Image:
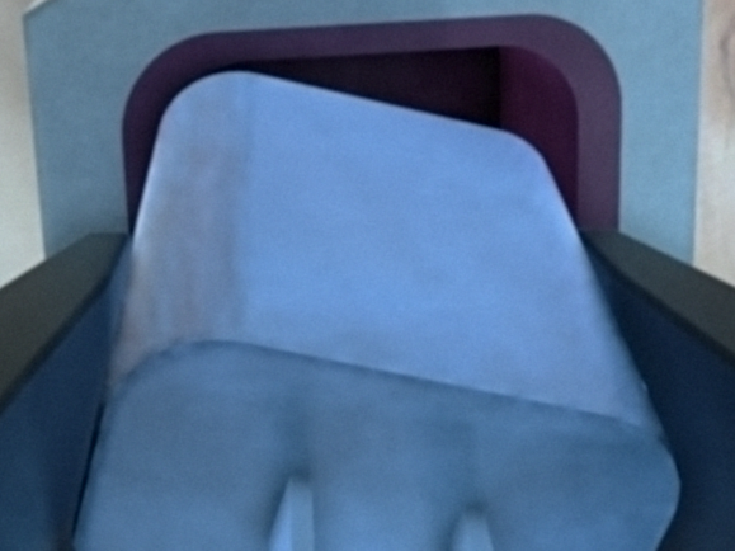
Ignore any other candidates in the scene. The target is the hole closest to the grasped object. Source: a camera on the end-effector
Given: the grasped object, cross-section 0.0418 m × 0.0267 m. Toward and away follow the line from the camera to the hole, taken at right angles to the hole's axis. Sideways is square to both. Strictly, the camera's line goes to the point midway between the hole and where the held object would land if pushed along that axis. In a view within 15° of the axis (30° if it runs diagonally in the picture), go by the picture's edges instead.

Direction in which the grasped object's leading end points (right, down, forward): [-0.03, -0.40, 0.91]
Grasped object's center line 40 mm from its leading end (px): (373, 495)
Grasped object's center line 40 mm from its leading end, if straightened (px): (420, 400)
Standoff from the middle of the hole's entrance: 6.6 mm
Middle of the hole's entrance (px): (378, 187)
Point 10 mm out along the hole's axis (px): (394, 218)

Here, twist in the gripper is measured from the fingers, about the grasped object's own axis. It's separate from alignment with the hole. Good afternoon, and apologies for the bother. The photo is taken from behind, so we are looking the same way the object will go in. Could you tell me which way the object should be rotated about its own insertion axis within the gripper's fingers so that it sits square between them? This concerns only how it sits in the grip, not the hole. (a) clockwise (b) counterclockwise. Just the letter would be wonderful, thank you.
b

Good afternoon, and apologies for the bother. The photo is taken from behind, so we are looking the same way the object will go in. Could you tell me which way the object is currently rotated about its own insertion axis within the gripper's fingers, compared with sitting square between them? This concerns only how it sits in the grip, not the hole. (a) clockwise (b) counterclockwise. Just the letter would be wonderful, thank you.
a
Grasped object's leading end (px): (344, 211)
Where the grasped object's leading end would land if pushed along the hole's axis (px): (336, 191)
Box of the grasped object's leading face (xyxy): [138, 73, 550, 334]

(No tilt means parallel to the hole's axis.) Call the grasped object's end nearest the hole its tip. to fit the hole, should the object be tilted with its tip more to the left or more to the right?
left

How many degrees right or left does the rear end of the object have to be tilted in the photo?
9° right.

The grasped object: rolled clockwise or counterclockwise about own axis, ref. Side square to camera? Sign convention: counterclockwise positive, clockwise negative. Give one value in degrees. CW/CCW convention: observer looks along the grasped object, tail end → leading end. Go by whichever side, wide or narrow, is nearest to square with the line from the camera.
-21

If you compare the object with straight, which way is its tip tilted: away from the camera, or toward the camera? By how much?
Toward the camera, 9 degrees

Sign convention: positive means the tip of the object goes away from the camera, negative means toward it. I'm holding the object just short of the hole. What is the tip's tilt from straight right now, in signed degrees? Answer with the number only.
-9

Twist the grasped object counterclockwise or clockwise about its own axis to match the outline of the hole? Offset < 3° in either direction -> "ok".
Counterclockwise

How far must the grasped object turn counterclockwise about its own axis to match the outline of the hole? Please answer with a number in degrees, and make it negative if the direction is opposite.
16
